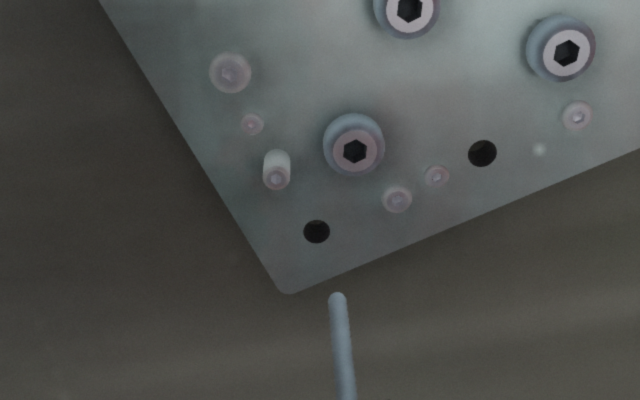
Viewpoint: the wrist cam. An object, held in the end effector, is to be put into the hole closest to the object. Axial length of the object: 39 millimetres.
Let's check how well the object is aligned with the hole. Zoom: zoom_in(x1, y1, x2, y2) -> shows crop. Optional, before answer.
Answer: zoom_in(150, 110, 440, 400)
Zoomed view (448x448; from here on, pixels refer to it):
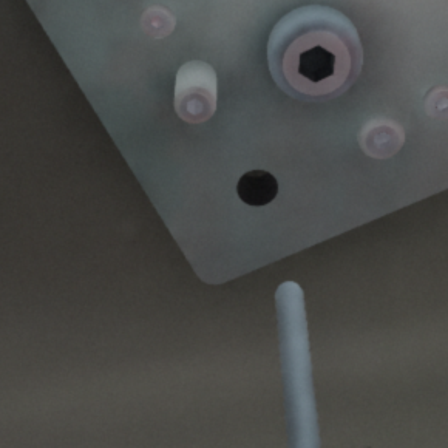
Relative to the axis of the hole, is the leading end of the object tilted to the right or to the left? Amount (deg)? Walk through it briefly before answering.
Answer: Leading end at [288, 291]
20 mm back along its center line: [300, 405]
If it were straight, that would be at [299, 402]
The difference has a component of 0.5 px to the right
At about 9.82 px/mm, that's 0.5 / 9.82 = 0.1 mm
Its tail end leans asin(0.1 / 20) = 0° that way
=> 0 deg
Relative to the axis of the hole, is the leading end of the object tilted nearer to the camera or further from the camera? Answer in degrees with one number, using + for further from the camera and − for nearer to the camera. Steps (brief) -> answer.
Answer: If it were straight, the object would be seen about 34° from end-on
It's seen about 35° from end-on
Its tail end leans 35 - 34 = 1° further from the camera, so its leading end points nearer to the camera
=> -1
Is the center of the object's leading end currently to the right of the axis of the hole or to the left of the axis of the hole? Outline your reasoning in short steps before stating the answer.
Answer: Leading end at [288, 291], hole at [257, 188]
Gap along the axis ≈ 30.3 mm
Pushed straight in, it lands at [277, 172]
Its miss has a component of 21.2 px to the right
Scale that way ≈ 6.98 px/mm
Offset = 21.2 / 6.98 = 3.0 mm
=> Right
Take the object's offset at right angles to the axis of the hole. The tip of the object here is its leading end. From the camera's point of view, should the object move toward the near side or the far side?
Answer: Toward the far side.
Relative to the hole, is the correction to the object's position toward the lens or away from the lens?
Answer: Away from the lens
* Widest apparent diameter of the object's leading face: 30 px
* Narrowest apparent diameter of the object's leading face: 24 px
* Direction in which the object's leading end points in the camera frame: [-0.04, -0.46, 0.89]
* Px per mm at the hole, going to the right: 7.0
